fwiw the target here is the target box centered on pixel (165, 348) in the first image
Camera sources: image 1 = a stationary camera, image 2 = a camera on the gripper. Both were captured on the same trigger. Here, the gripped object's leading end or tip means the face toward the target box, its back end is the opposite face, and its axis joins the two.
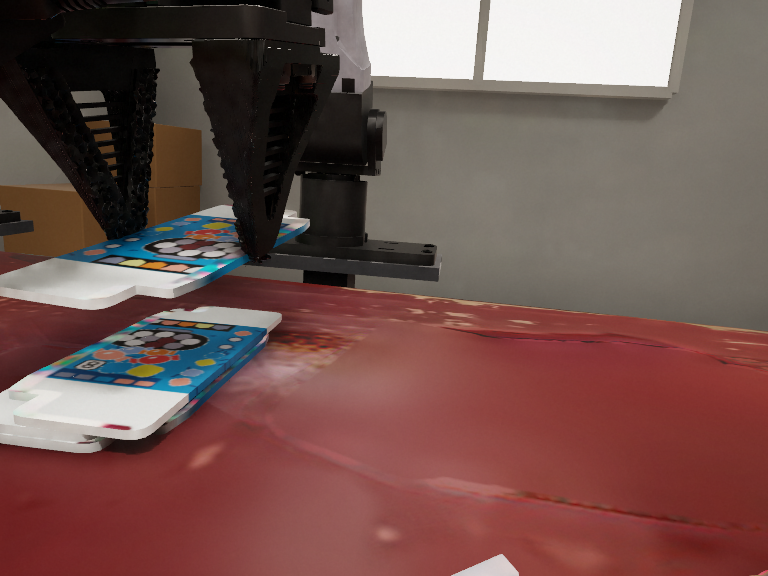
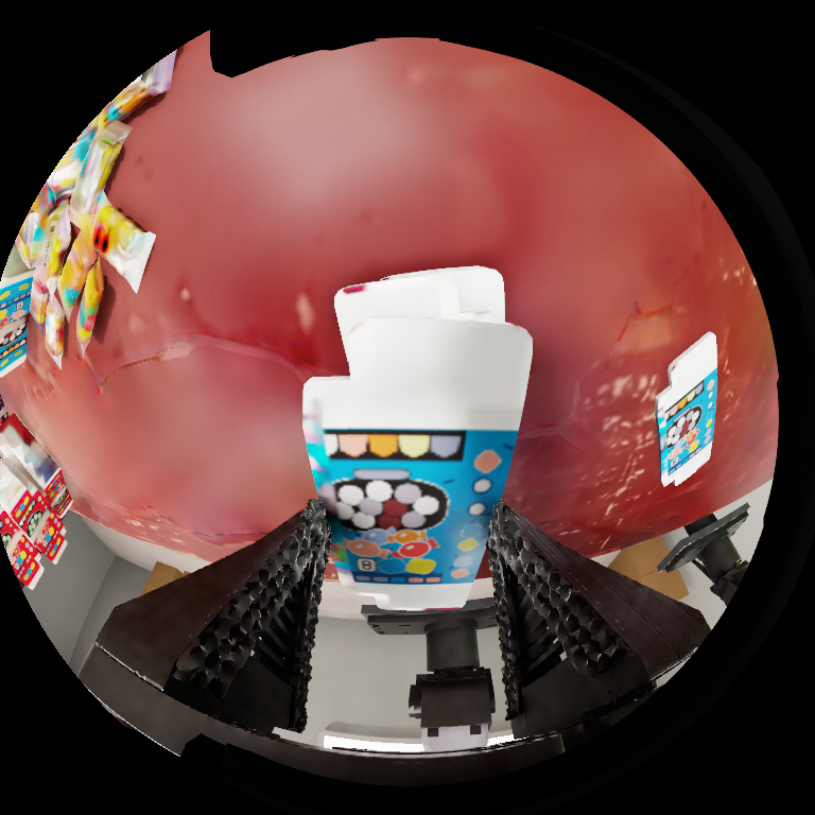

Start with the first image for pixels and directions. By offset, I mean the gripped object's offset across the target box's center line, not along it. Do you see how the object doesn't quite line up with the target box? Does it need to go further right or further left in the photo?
It needs to go further left.
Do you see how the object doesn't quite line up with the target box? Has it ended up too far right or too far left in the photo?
It's ended up too far right.
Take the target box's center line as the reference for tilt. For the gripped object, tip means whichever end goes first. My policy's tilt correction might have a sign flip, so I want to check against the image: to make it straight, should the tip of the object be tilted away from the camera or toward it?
The tip should be tilted toward the camera.
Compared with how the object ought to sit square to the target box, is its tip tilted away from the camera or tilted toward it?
Away from the camera
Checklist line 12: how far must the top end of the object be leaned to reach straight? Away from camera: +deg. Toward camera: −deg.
5.8°
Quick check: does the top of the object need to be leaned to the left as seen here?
No.
